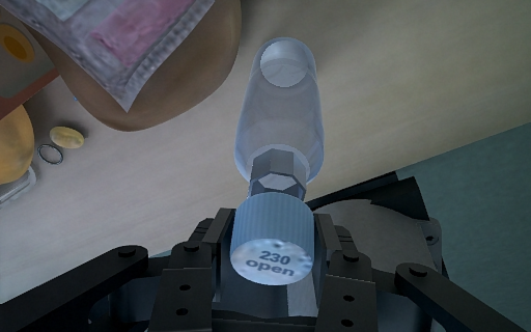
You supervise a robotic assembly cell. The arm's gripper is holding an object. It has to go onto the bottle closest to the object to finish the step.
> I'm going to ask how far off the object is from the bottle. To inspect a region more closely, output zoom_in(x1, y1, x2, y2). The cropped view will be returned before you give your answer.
zoom_in(140, 110, 320, 290)
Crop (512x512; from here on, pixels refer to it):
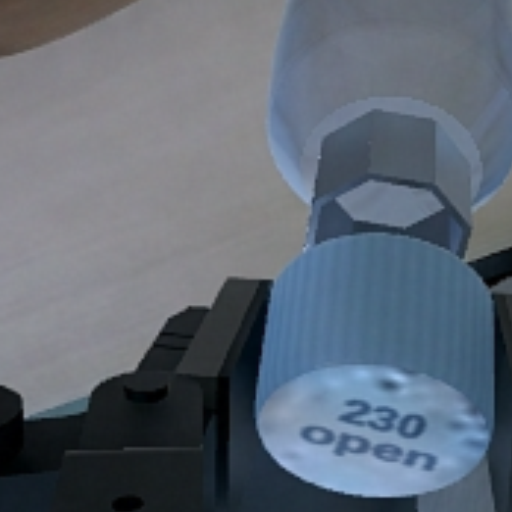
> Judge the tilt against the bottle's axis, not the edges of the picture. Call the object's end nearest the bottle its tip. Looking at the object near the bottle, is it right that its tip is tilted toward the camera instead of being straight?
Yes
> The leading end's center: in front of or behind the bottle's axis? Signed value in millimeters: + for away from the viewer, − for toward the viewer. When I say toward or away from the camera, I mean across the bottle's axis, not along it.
-2
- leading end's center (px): (381, 309)
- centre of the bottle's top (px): (386, 240)
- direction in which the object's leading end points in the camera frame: [0.07, -0.66, 0.75]
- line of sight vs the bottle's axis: 41 deg
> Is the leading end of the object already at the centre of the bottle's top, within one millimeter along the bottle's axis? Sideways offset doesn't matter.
no
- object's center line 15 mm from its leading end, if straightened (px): (376, 384)
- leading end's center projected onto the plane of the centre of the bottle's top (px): (386, 231)
